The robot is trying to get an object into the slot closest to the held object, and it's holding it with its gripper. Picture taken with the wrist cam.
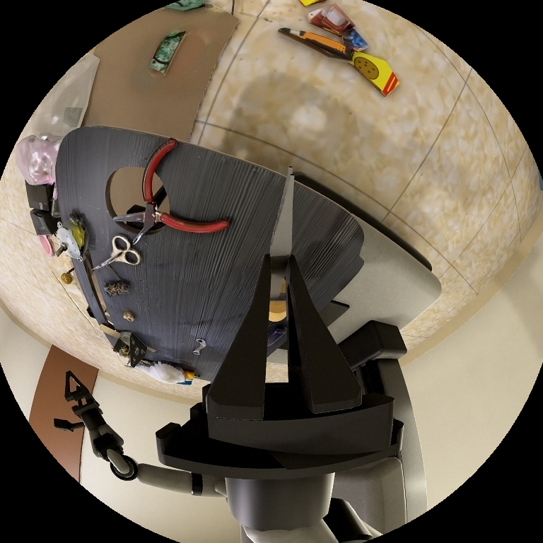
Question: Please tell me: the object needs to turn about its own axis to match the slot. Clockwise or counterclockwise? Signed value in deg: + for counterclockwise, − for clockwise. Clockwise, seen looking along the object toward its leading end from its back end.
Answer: -2
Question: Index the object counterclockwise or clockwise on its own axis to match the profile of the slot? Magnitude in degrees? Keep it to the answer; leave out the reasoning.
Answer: Clockwise, 2 degrees
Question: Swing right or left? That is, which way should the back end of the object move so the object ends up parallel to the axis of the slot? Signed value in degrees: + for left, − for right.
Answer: 0
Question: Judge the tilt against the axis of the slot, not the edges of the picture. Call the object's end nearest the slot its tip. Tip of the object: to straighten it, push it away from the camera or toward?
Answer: Away
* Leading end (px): (273, 295)
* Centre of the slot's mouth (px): (277, 296)
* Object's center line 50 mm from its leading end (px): (277, 266)
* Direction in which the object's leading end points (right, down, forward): [-0.04, 0.46, 0.89]
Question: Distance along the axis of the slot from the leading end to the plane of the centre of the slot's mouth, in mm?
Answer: Unclear at this size: roughly 0 to 5 mm. A closer look would help.
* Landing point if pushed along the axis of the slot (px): (273, 296)
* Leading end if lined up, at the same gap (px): (277, 296)
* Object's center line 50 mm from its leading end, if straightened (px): (276, 272)
